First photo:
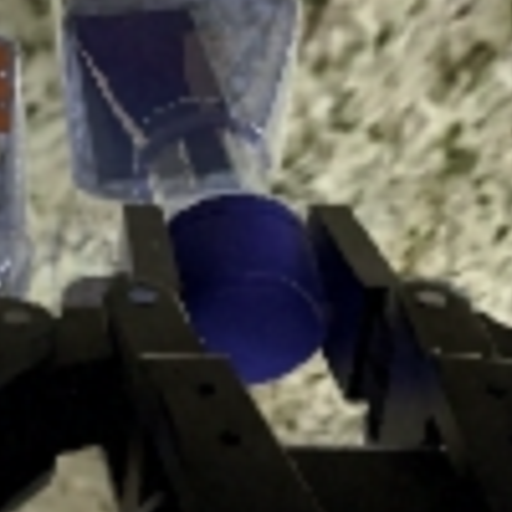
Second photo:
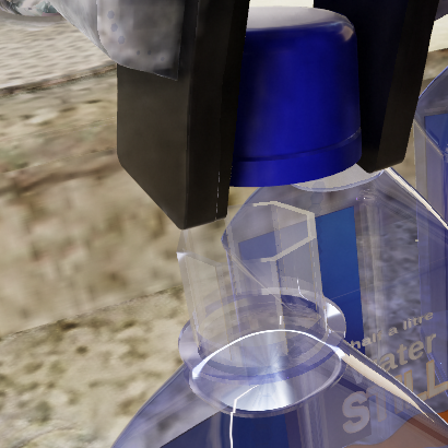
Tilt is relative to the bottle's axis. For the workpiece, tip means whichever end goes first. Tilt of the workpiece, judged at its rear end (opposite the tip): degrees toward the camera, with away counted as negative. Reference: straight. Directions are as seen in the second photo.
-4°
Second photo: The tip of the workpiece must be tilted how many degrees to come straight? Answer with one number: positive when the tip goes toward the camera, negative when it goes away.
-4°
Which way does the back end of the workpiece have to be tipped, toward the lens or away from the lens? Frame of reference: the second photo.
Toward the lens
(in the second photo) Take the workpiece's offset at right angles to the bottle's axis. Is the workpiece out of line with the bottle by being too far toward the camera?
Yes
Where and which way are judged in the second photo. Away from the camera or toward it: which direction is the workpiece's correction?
Away from the camera.
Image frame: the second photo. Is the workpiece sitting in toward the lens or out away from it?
in
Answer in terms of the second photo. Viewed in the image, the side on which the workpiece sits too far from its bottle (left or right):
Right
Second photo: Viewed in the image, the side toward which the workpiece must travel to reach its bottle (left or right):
Left
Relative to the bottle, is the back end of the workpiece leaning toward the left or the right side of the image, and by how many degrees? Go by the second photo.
Toward the right side, 3 degrees
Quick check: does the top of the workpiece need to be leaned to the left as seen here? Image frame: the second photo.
Yes.
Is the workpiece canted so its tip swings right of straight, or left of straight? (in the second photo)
Left
